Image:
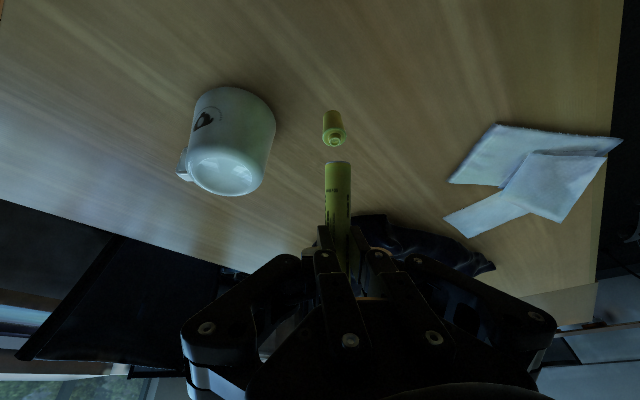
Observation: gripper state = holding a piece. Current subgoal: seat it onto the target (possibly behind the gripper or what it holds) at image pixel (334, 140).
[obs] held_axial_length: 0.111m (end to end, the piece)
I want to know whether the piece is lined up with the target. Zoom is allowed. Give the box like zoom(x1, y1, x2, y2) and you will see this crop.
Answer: zoom(300, 110, 400, 210)
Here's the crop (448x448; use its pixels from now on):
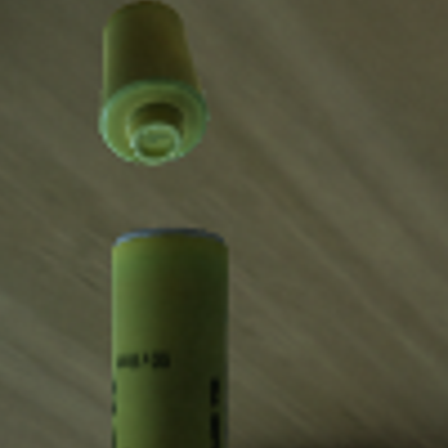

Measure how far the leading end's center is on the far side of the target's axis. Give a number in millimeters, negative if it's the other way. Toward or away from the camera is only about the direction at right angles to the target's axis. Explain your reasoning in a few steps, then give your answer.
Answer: Leading end at (169, 242), target at (156, 136)
Gap along the axis ≈ 24.5 mm
Pushed straight on, it lands at (156, 138)
Its miss has a component of 2.0 px away from the camera
Scale that way ≈ 4.57 px/mm
Offset = 2.0 / 4.57 = 0.4 mm
Answer: +0.4

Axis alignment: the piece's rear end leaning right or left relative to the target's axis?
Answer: left

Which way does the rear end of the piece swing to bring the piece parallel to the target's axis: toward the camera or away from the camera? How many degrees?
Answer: toward, 28°
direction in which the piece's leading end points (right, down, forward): [0.01, -0.99, 0.13]
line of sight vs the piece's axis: 74°
